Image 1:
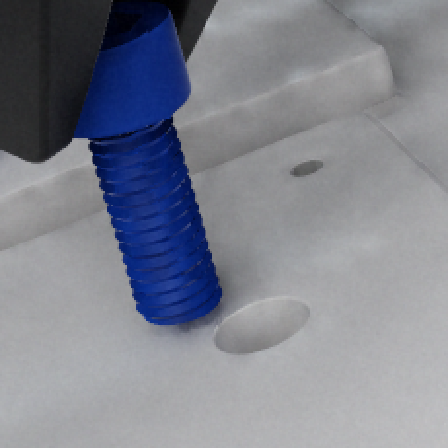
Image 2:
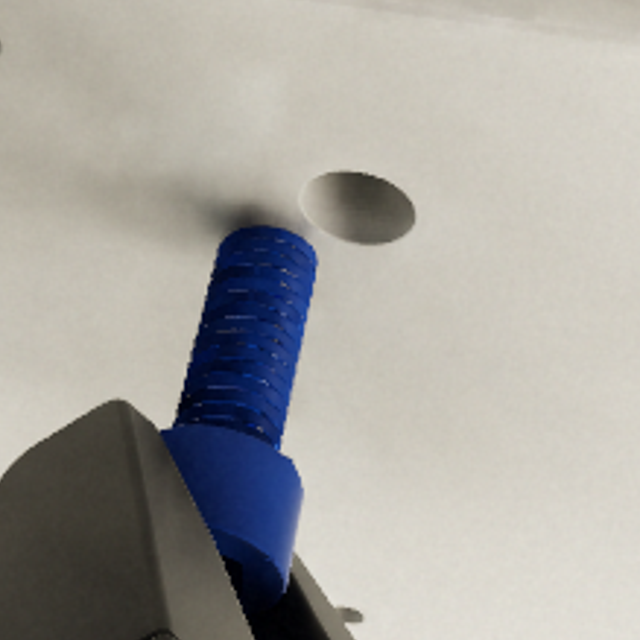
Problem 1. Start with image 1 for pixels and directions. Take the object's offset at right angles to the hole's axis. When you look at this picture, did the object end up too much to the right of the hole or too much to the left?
left
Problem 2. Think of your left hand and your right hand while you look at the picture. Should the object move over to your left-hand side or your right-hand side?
It should move over to the right-hand side.
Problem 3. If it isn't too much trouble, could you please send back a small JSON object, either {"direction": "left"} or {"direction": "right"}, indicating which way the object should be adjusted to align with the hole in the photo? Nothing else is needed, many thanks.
{"direction": "right"}
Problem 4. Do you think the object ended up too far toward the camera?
No
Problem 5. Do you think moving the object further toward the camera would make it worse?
No
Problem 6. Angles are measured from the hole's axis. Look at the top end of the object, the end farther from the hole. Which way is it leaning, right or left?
Right
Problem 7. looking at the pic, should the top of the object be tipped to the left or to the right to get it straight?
left
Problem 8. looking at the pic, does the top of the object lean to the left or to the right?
right
